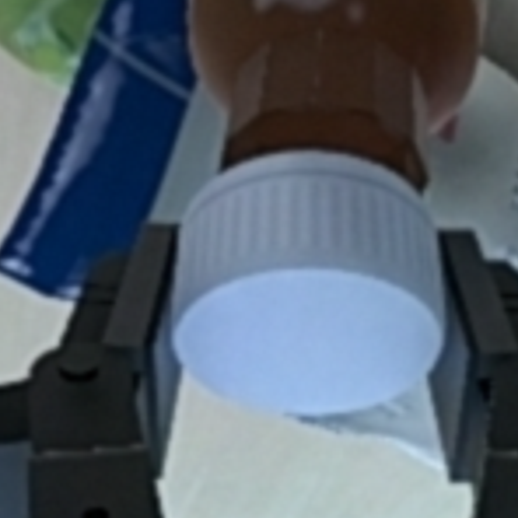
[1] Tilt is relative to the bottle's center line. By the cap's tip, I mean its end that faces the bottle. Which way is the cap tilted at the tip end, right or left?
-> Left
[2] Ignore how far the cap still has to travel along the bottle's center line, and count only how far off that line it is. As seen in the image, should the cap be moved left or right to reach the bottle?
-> Right
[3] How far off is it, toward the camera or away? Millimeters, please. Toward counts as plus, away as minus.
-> -3 mm
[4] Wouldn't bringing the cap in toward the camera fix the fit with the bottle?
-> Yes
